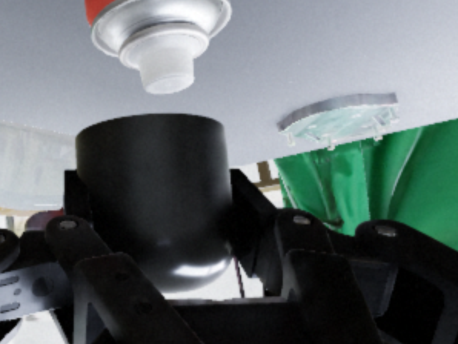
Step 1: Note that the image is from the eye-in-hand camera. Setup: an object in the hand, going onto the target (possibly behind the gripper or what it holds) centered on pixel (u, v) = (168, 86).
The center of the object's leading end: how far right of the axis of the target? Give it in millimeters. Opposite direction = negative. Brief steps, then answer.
Leading end at (148, 137), target at (168, 86)
Gap along the axis ≈ 16.6 mm
Pushed straight on, it lands at (142, 93)
Its miss has a component of 27.7 px left
Scale that way ≈ 2.85 px/mm
Offset = 27.7 / 2.85 = 9.7 mm
Answer: -9.7
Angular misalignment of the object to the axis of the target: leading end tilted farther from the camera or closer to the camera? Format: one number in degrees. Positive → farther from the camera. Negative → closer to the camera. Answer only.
2
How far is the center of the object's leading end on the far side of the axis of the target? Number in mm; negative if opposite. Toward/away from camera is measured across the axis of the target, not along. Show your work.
Leading end at (148, 137), target at (168, 86)
Gap along the axis ≈ 16.6 mm
Pushed straight on, it lands at (142, 93)
Its miss has a component of 2.6 px farther from the camera
Scale that way ≈ 0.96 px/mm
Offset = 2.6 / 0.96 = 2.7 mm
Answer: 2.7
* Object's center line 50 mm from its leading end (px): (158, 283)
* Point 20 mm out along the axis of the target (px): (177, 140)
